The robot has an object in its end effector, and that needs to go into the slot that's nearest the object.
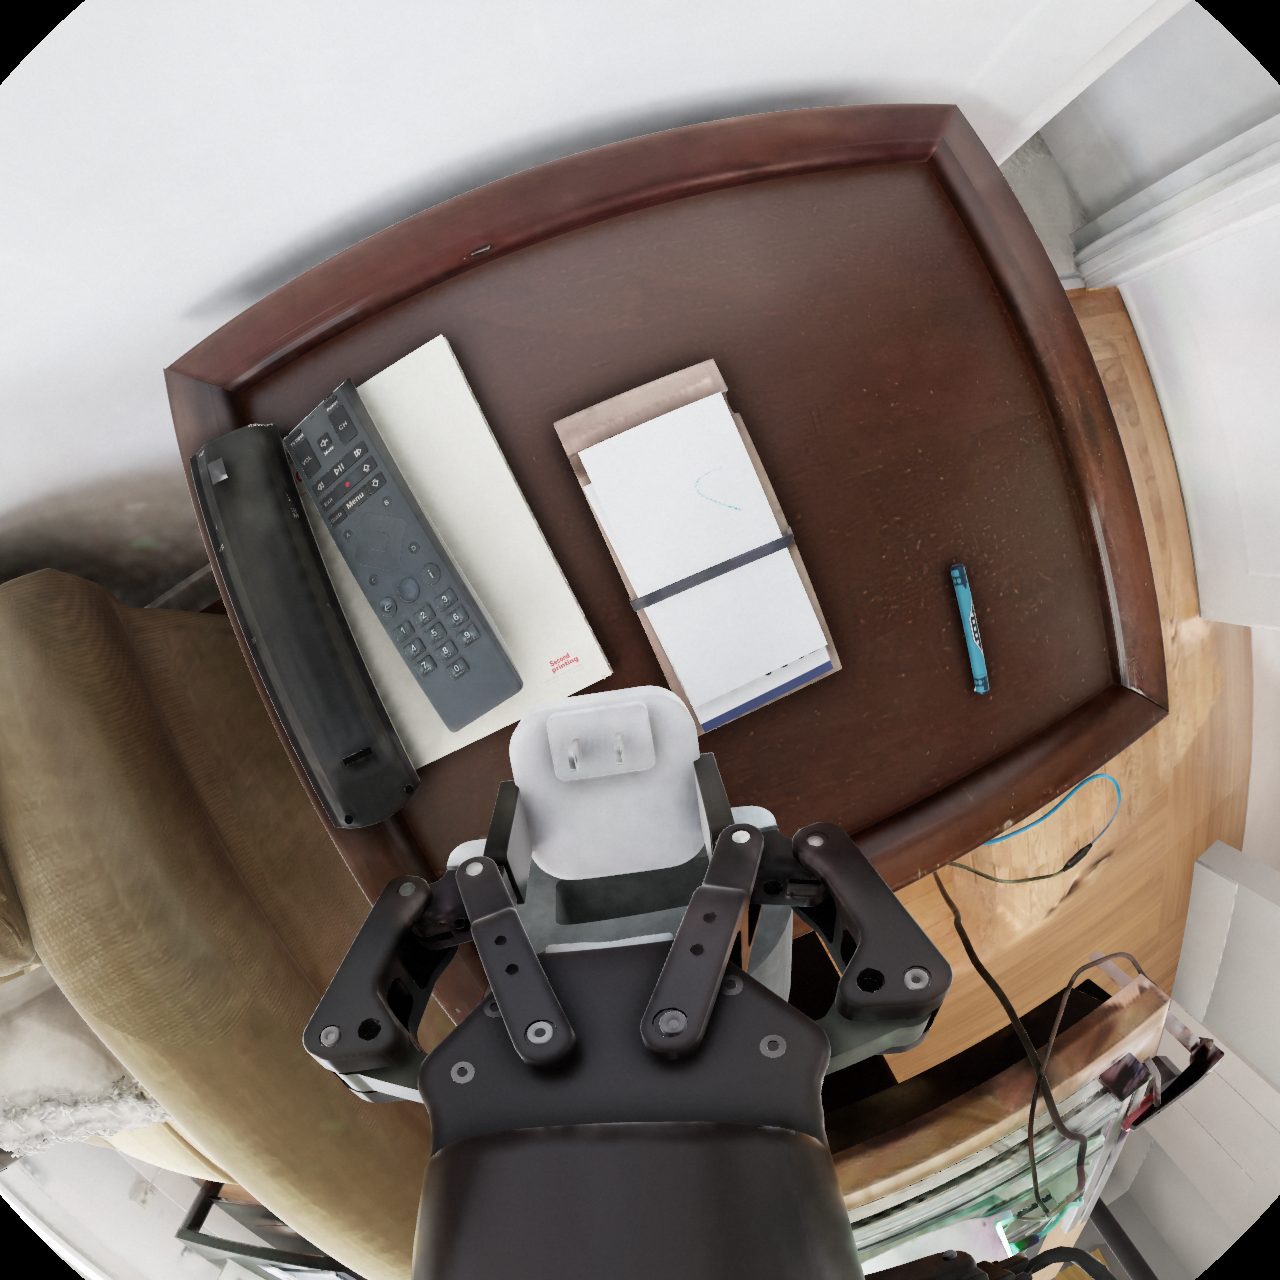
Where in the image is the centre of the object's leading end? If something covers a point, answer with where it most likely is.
[623, 861]
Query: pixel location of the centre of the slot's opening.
[640, 890]
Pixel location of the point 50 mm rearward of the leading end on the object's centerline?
[599, 726]
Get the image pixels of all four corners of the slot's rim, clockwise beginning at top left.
[556, 880], [720, 853], [733, 897], [554, 926]
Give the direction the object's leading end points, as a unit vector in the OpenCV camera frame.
[0.14, 0.98, 0.13]
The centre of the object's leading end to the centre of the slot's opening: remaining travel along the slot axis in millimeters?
13.0 mm
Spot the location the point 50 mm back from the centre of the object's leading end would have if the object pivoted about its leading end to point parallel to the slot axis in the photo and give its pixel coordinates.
[595, 742]
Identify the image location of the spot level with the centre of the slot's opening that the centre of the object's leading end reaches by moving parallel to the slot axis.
[629, 887]
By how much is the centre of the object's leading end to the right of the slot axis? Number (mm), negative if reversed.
-3.8
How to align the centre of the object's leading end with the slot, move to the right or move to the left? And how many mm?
right, 3.8 mm
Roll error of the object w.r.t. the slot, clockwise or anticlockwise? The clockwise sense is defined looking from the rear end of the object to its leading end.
clockwise
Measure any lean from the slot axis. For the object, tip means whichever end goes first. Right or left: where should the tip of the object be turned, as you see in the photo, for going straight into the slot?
right
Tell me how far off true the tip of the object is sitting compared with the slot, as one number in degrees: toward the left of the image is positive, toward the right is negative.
3°
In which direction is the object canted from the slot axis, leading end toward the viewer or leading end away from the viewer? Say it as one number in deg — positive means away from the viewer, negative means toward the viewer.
-14
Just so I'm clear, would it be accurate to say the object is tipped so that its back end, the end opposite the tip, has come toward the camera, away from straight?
No
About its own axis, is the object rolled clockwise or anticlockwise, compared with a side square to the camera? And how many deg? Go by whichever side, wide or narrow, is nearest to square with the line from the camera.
clockwise, 5°
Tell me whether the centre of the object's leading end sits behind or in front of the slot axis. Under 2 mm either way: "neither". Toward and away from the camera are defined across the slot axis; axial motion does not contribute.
behind
